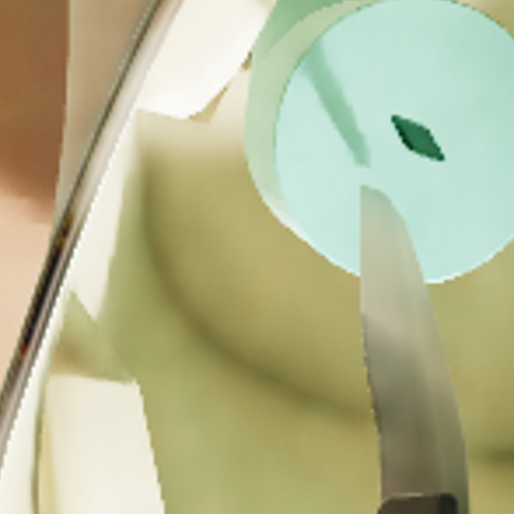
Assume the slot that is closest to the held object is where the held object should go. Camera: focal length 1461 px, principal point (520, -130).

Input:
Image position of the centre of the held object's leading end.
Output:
(381, 197)
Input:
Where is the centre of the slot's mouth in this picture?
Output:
(417, 138)
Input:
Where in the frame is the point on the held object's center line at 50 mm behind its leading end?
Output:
(389, 265)
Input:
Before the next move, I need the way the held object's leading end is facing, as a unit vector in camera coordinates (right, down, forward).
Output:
[-0.12, 0.06, 0.99]
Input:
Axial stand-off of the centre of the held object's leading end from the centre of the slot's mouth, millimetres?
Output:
Unclear from nearly end-on: probably 0 to 13 mm. A look from the side would settle it.
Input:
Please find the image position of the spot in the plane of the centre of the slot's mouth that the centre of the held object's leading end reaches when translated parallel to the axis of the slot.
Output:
(376, 195)
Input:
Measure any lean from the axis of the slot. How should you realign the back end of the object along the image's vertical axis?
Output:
Tilt it up
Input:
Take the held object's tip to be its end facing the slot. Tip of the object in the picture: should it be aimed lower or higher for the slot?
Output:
lower
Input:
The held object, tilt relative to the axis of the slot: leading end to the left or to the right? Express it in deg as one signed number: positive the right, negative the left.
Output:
12
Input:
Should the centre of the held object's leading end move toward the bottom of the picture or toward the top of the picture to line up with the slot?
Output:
up
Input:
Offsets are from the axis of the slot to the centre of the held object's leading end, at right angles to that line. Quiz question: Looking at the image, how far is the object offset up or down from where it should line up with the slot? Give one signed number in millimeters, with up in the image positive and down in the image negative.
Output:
-8.7 mm
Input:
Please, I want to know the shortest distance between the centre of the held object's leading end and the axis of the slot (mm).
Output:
10.9 mm
